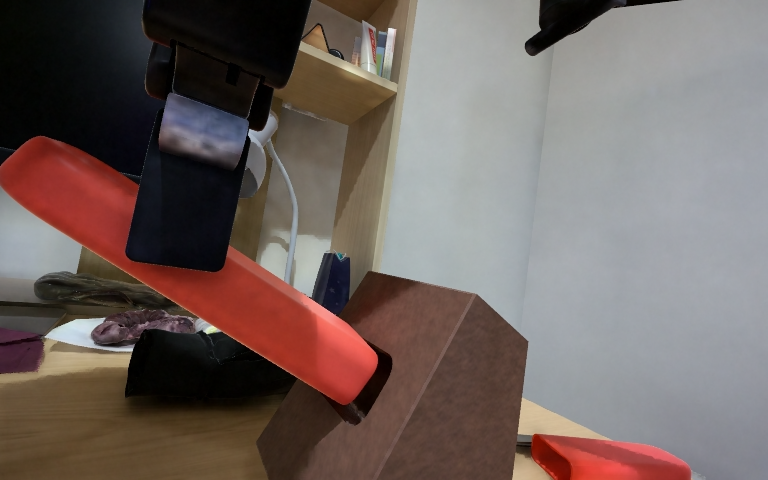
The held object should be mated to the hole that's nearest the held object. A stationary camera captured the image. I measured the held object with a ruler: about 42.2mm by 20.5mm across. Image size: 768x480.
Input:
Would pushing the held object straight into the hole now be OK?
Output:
No. Twist the held object 8 degrees anticlockwise, as seen from its rear end. Move the held object 3 mm toward the bottom of the picture and 3 mm nearer to the camera. Then guide it straight in.

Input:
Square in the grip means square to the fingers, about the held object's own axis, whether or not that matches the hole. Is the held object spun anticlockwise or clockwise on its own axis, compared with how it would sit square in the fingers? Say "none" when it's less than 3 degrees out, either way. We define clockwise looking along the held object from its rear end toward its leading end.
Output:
Clockwise

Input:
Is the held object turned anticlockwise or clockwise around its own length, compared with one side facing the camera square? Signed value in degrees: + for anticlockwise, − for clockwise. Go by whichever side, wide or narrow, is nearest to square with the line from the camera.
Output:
-10
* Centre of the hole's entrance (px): [348, 370]
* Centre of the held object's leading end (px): [345, 359]
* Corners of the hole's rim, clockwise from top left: [342, 325], [399, 359], [356, 434], [308, 378]
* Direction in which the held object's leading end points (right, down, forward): [0.69, 0.60, 0.40]
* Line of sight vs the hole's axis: 58 degrees
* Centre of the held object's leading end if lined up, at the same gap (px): [344, 368]
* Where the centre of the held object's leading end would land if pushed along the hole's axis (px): [349, 361]
